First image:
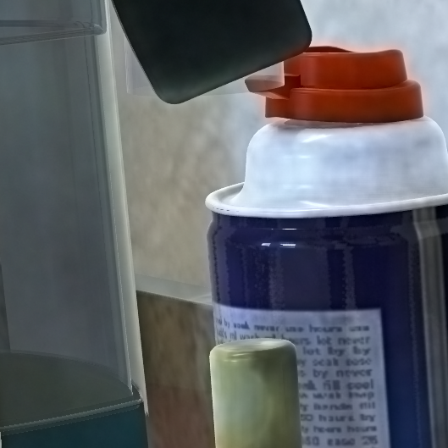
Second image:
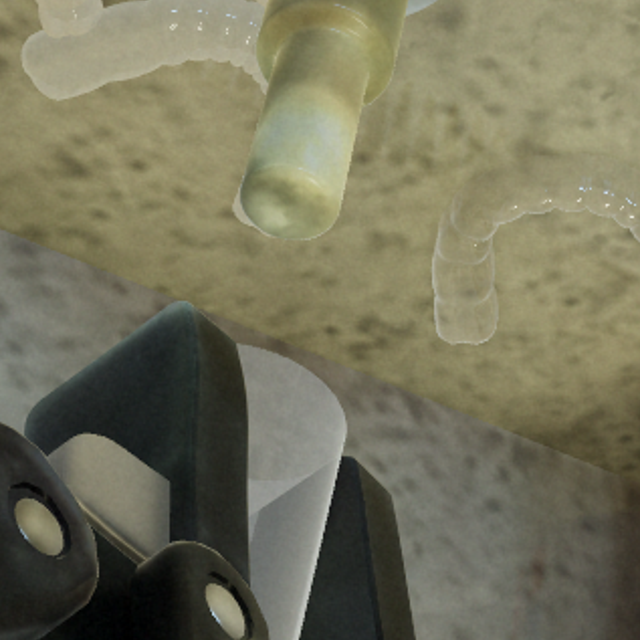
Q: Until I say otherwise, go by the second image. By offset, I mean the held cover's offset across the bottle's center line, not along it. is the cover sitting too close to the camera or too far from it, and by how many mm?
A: too close to the camera, 4.3 mm

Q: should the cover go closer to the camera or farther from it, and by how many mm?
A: farther from the camera, 4.3 mm

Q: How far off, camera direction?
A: 4.3 mm too close to the camera.
